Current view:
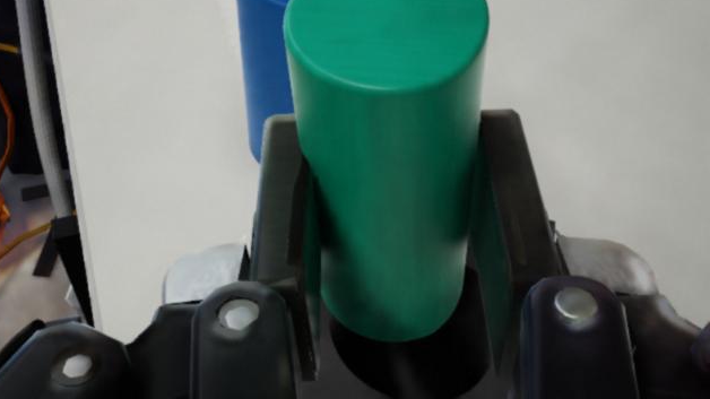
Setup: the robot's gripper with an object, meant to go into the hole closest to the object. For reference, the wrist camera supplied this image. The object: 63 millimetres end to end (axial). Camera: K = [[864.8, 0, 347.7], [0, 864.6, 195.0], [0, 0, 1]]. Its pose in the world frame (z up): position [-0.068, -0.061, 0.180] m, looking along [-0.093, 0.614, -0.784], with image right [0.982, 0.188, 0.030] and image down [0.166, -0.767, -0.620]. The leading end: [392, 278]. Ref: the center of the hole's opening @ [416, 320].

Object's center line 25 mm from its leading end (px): [390, 195]
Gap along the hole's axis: 6.0 mm
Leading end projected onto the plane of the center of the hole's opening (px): [390, 295]

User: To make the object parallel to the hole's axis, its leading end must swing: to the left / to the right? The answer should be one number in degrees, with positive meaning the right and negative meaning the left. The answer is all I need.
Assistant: -5

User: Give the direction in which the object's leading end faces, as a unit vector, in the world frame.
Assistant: [0.08, 0.01, -1.00]

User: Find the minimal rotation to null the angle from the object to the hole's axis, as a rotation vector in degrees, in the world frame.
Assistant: [0, 5, 0]

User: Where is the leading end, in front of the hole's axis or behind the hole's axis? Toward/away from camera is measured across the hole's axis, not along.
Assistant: Behind

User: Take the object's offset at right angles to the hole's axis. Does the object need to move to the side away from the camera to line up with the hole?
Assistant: No

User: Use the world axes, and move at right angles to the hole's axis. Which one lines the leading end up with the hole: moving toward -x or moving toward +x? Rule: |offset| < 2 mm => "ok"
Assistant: +x
